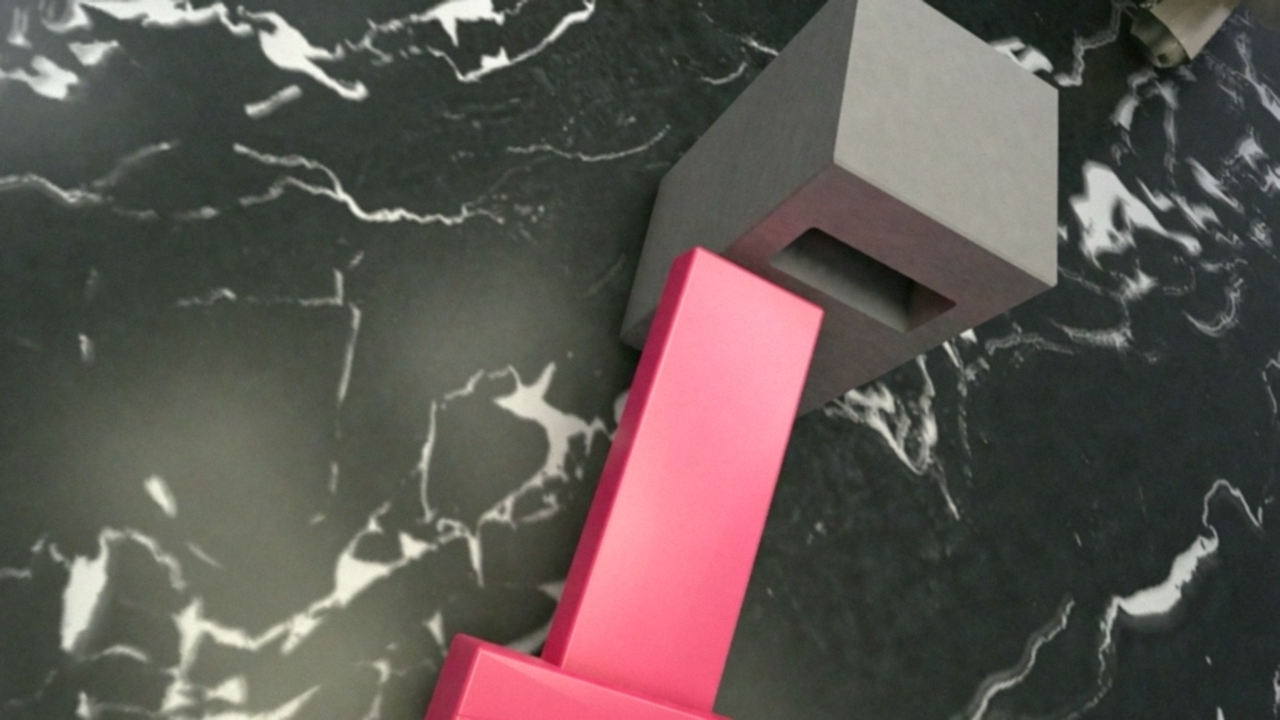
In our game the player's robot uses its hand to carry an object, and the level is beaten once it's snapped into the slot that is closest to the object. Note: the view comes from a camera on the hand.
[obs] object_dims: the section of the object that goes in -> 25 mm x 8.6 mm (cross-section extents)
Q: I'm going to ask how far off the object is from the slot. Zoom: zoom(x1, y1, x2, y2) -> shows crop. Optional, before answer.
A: zoom(470, 30, 1160, 720)
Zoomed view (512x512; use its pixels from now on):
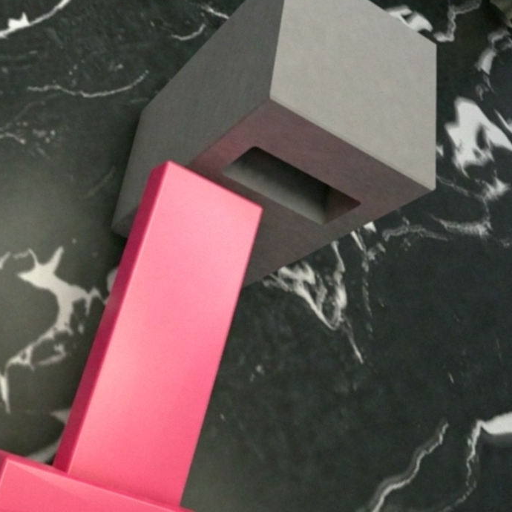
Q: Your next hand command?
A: Tilt the object's back end 7 degrees right and 12 degrees closer to the camera, pivoting on its leading end. Shift the object 17.8 mm right and 2.3 mm farther from the camera. Then slide it straight in.
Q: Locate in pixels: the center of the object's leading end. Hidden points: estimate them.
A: (207, 187)
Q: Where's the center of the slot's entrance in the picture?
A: (290, 187)
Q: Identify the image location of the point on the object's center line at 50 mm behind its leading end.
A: (139, 409)
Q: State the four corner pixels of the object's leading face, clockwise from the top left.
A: (150, 168), (168, 158), (264, 207), (243, 213)
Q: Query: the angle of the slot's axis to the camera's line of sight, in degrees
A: 54 degrees
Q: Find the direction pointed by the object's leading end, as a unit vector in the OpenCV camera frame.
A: [0.31, -0.91, 0.27]
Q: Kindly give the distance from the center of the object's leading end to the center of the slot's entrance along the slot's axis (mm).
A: 4.8 mm
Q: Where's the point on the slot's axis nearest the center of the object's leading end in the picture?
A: (288, 205)
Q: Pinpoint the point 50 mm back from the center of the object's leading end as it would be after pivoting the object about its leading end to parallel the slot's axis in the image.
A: (165, 406)
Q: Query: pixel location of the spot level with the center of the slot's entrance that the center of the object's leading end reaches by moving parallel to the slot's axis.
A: (211, 170)
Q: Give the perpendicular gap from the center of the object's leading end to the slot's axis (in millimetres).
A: 18.0 mm
